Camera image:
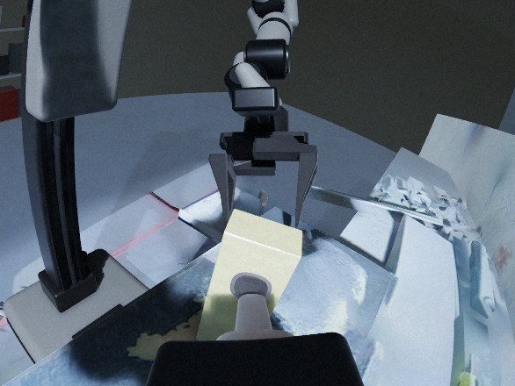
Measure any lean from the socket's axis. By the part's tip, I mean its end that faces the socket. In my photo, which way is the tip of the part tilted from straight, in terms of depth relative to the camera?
Toward the camera

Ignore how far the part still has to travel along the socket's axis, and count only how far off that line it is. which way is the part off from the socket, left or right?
right

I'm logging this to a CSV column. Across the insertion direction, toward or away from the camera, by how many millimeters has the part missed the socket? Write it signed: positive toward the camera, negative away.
-2

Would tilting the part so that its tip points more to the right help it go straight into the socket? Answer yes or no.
yes

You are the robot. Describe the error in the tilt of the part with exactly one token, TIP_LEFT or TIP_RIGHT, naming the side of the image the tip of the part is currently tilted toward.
TIP_LEFT
